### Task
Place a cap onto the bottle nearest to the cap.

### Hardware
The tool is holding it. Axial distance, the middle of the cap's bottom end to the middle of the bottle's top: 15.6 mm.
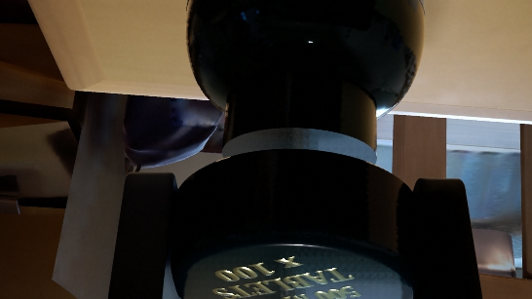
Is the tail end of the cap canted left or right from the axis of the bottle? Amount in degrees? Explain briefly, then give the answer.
Leading end at [295, 210]
10 mm back along its center line: [294, 267]
If it were straight, that would be at [293, 270]
The difference has a component of 0.4 px right
At about 6.31 px/mm, that's 0.4 / 6.31 = 0.1 mm
Its tail end leans asin(0.1 / 10) = 1° that way, so its leading end points left
Answer: right, 1°
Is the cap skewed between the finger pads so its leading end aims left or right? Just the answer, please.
right
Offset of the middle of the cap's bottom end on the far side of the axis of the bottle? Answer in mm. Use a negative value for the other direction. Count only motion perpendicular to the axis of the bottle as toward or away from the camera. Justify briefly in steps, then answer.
Leading end at [295, 210], bottle at [299, 158]
Gap along the axis ≈ 15.6 mm
Pushed straight on, it lands at [299, 123]
Its miss has a component of 34.6 px toward the camera
Scale that way ≈ 2.01 px/mm
Offset = 34.6 / 2.01 = 17.2 mm
Answer: -17.2
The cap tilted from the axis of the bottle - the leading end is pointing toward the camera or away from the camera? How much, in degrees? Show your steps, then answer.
If it were straight, the cap would be seen about 74° from end-on
It's seen about 63° from end-on
Its tail end leans 74 - 63 = 11° toward the camera, so its leading end points away from the camera
Answer: away, 11°
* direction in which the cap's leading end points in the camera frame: [0.05, -0.83, 0.55]
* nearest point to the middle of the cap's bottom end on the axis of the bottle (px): [296, 236]
